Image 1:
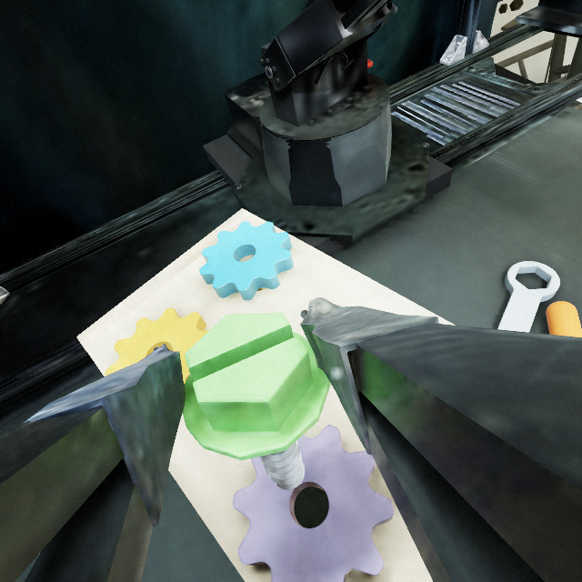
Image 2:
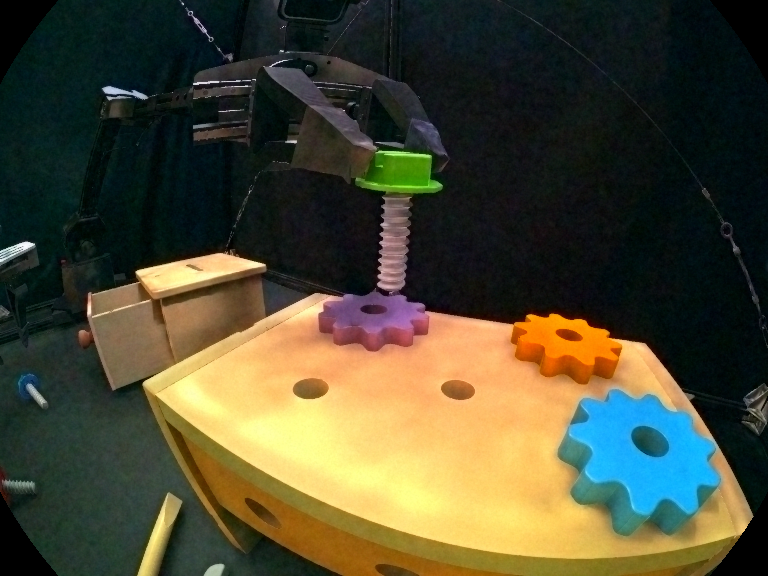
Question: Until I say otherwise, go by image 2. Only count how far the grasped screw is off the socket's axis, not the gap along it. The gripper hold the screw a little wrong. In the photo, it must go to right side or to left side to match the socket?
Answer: Left side
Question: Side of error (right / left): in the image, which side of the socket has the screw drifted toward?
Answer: Right
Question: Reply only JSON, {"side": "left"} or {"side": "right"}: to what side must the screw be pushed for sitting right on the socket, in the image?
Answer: {"side": "left"}
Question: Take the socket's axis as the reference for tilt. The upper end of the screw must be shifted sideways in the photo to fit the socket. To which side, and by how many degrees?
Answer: Left, 2°
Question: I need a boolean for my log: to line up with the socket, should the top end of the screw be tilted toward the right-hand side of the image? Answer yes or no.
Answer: no
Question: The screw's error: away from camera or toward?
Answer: Toward the camera.
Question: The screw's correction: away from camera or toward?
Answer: Away from the camera.
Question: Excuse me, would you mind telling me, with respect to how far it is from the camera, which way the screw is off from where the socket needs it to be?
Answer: Too near the camera
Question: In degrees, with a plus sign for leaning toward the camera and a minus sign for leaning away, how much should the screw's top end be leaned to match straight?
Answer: -12°
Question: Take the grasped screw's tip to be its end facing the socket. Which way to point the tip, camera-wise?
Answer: Toward the camera.
